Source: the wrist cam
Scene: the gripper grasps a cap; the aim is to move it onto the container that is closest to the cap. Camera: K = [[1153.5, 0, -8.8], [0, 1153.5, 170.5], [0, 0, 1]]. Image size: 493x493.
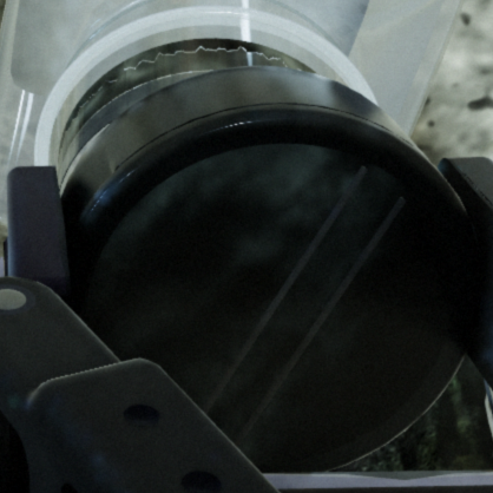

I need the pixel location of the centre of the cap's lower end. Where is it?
(241, 246)

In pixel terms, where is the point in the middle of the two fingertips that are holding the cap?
(237, 209)

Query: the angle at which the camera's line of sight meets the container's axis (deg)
37 deg

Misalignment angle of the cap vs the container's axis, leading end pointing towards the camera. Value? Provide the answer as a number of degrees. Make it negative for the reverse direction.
-11

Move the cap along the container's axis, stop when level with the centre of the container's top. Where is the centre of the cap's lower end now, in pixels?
(238, 216)

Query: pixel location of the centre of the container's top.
(208, 223)

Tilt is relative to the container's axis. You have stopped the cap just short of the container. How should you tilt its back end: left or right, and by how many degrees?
Left, 8°

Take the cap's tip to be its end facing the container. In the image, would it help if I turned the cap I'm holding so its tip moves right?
Yes

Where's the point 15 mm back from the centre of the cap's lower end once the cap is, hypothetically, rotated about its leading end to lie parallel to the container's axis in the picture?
(247, 316)

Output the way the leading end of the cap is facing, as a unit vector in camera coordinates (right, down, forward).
[0.02, -0.38, 0.92]

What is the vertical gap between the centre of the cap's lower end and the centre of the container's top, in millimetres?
7.3 mm

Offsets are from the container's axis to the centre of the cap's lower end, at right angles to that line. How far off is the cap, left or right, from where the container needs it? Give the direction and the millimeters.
4.5 mm right

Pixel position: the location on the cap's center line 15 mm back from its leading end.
(261, 296)

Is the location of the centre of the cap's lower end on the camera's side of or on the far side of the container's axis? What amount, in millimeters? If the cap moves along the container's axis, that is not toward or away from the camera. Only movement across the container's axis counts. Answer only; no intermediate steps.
camera's side, 1.1 mm

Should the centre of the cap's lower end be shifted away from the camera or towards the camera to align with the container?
away

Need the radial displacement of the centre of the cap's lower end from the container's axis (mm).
4.6 mm
